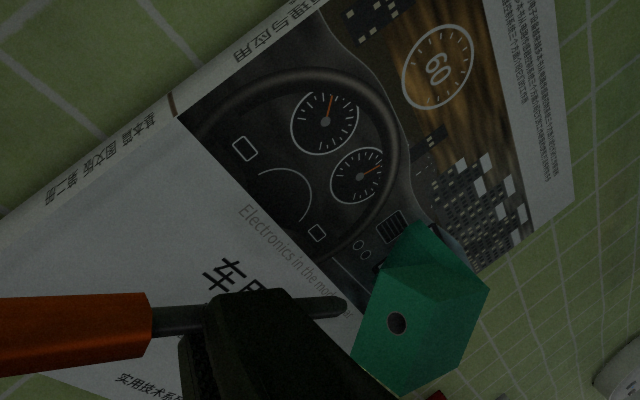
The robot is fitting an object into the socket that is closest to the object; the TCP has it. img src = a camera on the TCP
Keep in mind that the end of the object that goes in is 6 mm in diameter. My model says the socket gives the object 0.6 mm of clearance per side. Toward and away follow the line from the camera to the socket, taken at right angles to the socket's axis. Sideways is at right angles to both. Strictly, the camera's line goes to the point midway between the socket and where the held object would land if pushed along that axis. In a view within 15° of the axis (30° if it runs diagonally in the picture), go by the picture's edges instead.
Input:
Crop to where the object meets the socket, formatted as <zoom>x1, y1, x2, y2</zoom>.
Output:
<zoom>270, 230, 410, 370</zoom>
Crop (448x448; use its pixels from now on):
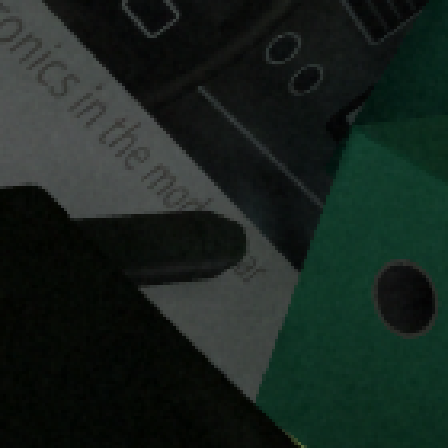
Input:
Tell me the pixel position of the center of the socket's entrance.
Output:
(405, 298)
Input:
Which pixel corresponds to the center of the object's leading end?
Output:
(231, 242)
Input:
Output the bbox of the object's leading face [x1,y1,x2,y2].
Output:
[211, 214, 251, 269]
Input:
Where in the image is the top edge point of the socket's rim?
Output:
(395, 264)
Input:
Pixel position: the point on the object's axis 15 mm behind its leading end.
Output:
(112, 252)
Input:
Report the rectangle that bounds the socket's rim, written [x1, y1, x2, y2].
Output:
[376, 263, 434, 333]
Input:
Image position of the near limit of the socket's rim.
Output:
(433, 292)
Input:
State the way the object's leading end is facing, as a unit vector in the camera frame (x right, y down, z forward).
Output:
[0.70, 0.11, 0.71]
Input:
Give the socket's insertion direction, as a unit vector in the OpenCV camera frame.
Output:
[0.66, 0.05, 0.75]
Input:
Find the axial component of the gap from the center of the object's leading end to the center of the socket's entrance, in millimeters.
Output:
29 mm
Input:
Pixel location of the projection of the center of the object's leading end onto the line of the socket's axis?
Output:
(233, 347)
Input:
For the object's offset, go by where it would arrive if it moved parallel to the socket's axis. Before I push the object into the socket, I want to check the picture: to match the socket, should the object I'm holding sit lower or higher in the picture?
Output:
lower
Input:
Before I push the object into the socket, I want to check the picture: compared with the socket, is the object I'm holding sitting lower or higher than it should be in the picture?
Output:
higher
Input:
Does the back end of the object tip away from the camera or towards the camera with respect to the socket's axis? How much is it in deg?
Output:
Away, 2°
